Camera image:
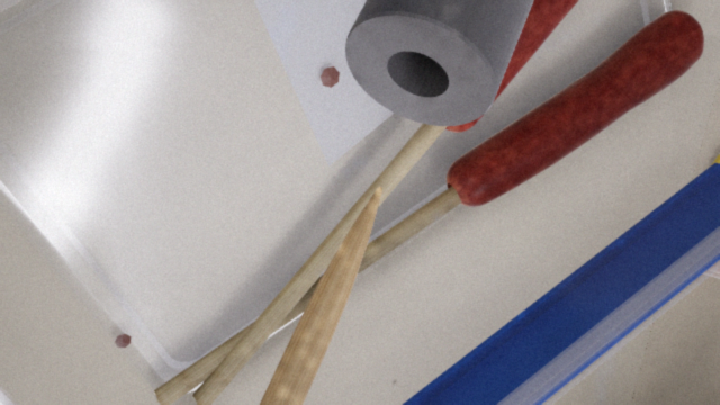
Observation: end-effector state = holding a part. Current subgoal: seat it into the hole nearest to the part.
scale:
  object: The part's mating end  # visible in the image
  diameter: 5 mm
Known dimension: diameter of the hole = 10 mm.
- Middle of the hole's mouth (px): (417, 74)
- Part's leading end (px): (382, 184)
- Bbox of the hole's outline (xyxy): [387, 51, 449, 97]
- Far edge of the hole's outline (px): (409, 92)
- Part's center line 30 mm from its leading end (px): (298, 366)
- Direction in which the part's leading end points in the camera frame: [0.38, -0.80, 0.46]
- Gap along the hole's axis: 18 mm
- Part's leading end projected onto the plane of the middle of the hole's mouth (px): (422, 96)
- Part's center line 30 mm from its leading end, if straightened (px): (298, 366)
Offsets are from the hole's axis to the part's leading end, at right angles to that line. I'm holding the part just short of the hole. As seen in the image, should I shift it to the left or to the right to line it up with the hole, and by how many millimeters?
To the left, 2 mm
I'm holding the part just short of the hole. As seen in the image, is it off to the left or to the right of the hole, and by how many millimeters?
To the right, 2 mm
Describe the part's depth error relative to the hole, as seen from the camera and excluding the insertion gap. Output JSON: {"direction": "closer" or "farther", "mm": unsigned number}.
{"direction": "farther", "mm": 5}
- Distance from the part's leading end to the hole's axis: 5 mm
